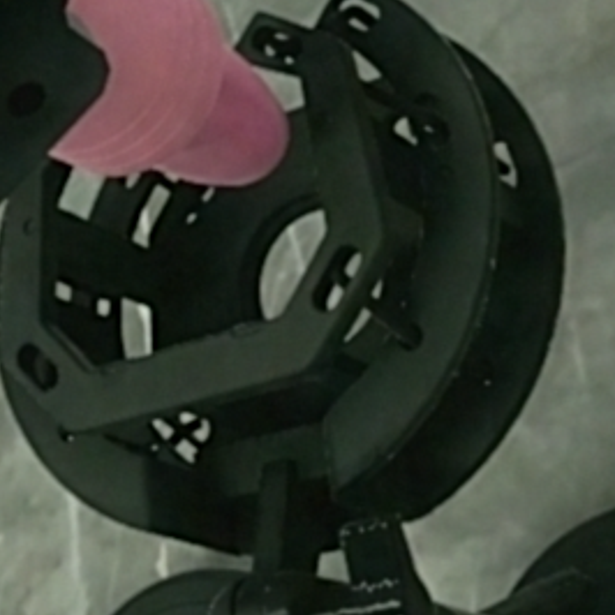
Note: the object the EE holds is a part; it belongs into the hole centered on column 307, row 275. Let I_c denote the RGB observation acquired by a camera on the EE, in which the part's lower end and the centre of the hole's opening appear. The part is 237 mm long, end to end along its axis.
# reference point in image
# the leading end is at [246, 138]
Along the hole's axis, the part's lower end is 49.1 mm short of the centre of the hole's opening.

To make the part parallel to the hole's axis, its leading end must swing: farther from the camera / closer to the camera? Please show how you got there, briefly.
Leading end at [246, 138]
30 mm back along its center line: [151, 84]
If it were straight, that would be at [136, 71]
The difference has a component of 17.9 px closer to the camera
At about 4.75 px/mm, that's 17.9 / 4.75 = 3.8 mm
Its rear end leans asin(3.8 / 30) = 7° that way, so its leading end points farther from the camera
So: Closer

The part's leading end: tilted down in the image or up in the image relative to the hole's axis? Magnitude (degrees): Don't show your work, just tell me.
Up, 1 degree

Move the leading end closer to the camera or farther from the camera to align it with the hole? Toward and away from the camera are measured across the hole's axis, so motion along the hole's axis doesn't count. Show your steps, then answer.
Leading end at [246, 138], hole at [307, 275]
Gap along the axis ≈ 49.1 mm
Pushed straight in, it lands at [394, 228]
Its miss has a component of 53.4 px closer to the camera
Scale that way ≈ 4.53 px/mm
Offset = 53.4 / 4.53 = 11.8 mm
So: Farther
